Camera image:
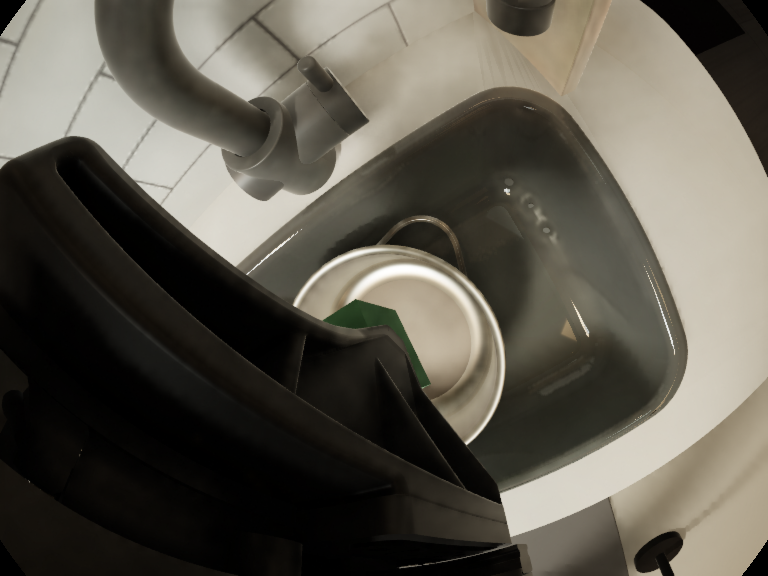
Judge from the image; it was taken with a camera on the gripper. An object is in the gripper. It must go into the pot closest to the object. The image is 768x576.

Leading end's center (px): [389, 358]
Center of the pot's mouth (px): [383, 367]
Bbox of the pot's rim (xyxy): [287, 251, 500, 462]
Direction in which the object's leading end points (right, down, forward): [0.43, 0.17, 0.89]
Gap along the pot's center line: 9 mm
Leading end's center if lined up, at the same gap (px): [377, 372]
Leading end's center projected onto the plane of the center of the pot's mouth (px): [394, 353]
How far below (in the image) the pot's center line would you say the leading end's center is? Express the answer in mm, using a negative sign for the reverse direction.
-7
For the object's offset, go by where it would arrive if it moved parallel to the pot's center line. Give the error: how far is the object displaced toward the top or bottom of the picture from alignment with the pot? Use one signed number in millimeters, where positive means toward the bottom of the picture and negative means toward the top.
-7 mm
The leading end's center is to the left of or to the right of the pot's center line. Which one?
Right
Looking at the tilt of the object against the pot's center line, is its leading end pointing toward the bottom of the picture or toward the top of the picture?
Down
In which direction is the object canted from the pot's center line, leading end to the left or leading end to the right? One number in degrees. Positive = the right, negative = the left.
8
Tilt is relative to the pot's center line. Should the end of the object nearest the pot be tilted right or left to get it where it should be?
left
